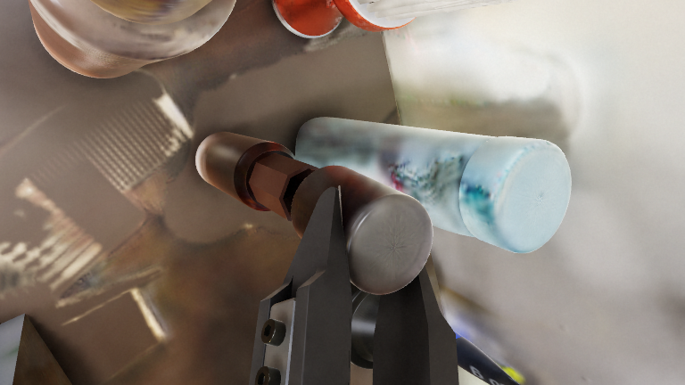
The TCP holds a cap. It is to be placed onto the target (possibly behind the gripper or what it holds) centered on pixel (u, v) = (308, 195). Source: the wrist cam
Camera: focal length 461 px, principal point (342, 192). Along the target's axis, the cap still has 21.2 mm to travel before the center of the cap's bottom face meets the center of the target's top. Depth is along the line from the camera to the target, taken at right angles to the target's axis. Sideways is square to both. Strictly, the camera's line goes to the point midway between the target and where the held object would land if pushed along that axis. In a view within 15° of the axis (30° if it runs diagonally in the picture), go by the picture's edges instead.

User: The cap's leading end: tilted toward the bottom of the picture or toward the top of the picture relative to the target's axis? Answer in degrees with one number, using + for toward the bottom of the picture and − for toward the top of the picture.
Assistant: -4
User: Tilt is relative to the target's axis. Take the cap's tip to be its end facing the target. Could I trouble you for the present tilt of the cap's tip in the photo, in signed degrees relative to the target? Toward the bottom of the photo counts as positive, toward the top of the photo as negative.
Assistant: -4°
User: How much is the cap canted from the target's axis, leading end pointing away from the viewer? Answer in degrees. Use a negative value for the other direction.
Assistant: 0
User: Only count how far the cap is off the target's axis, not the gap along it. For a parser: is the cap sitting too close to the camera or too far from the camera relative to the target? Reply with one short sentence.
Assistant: It is too close to the camera.
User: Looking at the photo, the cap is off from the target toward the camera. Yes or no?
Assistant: Yes
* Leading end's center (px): (330, 207)
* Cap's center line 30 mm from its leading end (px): (378, 237)
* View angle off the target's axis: 29°
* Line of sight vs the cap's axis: 32°
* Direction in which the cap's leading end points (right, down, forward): [-0.47, -0.26, 0.84]
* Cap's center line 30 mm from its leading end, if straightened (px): (381, 231)
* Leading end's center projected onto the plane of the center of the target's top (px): (303, 194)
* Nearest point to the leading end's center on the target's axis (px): (336, 208)
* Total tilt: 4°
